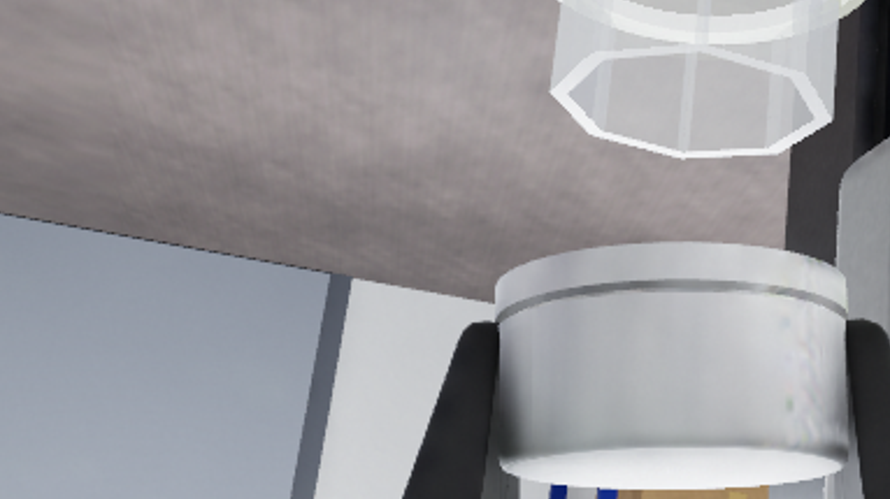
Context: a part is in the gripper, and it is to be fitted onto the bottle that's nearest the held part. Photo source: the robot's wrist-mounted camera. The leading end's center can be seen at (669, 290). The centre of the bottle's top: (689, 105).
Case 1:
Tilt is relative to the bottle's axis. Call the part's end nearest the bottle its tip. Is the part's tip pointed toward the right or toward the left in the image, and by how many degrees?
Toward the left, 6°
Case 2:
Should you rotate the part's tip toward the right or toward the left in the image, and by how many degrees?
Toward the right, 6°
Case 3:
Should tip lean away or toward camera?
away
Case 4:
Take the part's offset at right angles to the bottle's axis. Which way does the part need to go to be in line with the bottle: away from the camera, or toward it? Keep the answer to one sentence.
It needs to go toward the camera.
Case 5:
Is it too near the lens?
No
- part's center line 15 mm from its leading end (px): (673, 460)
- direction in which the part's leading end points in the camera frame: [0.00, -0.95, 0.31]
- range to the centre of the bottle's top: 12.6 cm
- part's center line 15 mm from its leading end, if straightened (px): (654, 458)
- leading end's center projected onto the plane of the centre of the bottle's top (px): (683, 138)
